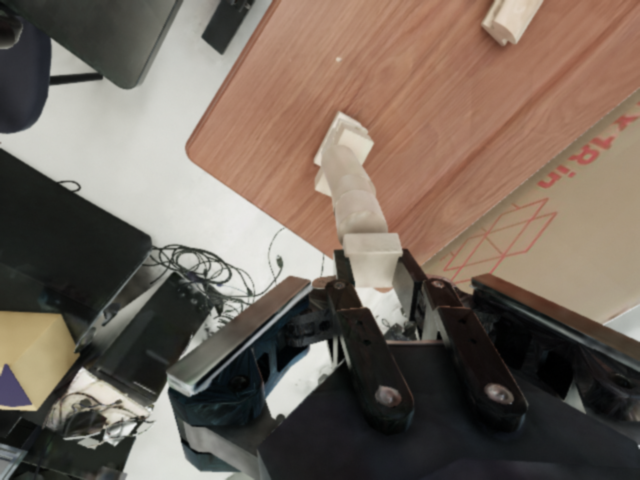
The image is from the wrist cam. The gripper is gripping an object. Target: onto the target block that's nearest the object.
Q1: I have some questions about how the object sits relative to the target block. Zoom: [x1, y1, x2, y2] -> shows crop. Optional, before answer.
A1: [300, 180, 430, 310]
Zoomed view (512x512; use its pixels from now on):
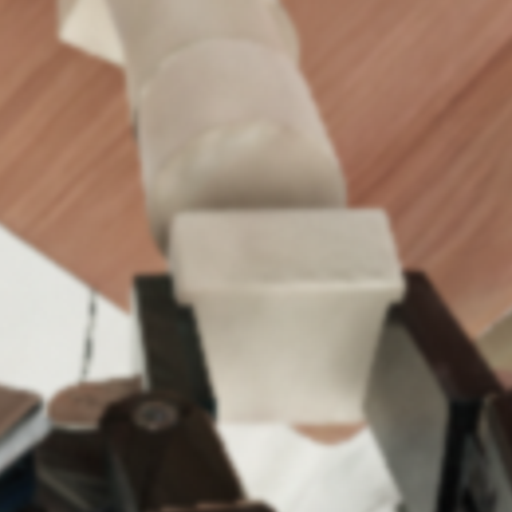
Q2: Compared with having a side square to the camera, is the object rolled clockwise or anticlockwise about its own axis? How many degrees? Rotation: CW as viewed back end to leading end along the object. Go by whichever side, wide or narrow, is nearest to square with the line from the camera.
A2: 12 deg clockwise
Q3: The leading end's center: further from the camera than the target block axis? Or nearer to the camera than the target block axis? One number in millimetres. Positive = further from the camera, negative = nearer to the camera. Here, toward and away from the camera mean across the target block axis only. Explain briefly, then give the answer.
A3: Leading end at (266, 281), target block at (247, 211)
Gap along the axis ≈ 4.6 mm
Pushed straight on, it lands at (261, 264)
Its miss has a component of 54.8 px further from the camera
Scale that way ≈ 5.8 px/mm
Offset = 54.8 / 5.8 = 9.4 mm
Answer: 9.4
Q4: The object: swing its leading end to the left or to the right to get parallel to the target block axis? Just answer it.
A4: Left
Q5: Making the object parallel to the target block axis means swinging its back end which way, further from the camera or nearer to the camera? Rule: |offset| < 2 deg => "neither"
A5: Nearer
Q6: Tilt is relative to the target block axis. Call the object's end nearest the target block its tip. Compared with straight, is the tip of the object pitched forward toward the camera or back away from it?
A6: The tip is pitched forward toward the camera.
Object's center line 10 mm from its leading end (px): (275, 334)
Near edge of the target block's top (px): (223, 124)
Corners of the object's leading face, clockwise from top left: (169, 208), (385, 205), (352, 346), (161, 348)
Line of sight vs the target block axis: 31 deg
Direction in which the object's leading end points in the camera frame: [-0.01, -0.71, 0.70]
